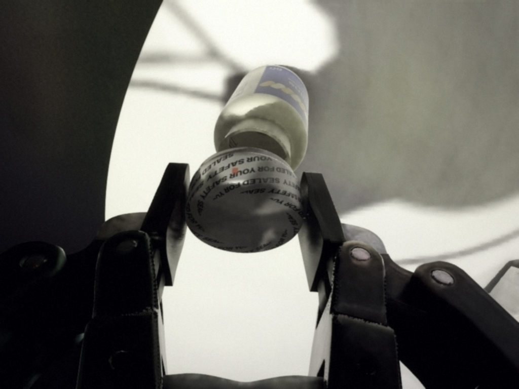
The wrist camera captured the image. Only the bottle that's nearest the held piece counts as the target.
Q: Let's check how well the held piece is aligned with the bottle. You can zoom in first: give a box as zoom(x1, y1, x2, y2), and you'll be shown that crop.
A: zoom(190, 70, 390, 270)
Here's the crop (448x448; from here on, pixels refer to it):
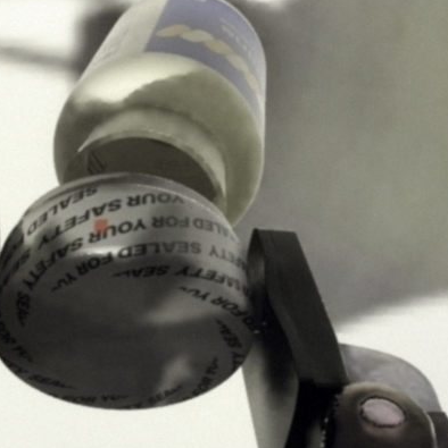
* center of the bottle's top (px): (141, 209)
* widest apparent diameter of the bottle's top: 169 px
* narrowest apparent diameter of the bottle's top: 146 px
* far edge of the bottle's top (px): (121, 276)
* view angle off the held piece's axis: 47°
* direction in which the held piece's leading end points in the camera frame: [0.00, -0.75, 0.66]
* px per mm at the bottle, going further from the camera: 4.5
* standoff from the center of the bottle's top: 23.7 mm
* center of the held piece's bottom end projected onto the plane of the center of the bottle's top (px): (144, 191)
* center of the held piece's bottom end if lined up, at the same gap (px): (121, 277)
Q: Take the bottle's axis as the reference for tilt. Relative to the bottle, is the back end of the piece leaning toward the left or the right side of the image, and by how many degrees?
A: Toward the right side, 11 degrees
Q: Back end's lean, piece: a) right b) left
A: a
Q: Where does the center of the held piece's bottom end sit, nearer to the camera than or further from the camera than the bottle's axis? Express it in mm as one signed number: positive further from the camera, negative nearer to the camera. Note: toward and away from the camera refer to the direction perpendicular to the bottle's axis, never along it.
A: -4.1
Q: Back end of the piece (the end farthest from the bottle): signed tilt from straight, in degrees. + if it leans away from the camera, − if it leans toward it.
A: 12°
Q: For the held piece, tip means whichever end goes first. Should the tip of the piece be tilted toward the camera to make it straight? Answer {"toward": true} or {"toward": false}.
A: {"toward": false}
